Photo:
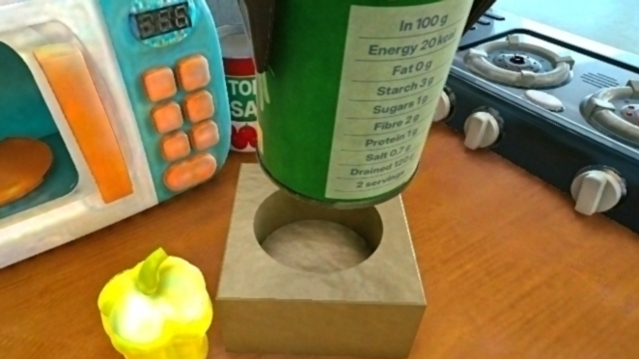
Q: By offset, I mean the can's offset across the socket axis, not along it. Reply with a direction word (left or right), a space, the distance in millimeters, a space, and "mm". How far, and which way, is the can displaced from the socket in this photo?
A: right 6.5 mm

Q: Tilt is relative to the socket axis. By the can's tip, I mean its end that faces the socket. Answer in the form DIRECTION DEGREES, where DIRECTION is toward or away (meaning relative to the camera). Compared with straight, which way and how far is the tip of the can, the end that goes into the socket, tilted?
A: away 6

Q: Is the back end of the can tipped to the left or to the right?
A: right

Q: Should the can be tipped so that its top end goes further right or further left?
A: left

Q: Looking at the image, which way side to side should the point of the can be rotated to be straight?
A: Right

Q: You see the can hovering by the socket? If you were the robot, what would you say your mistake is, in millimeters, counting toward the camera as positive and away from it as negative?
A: +15.7 mm
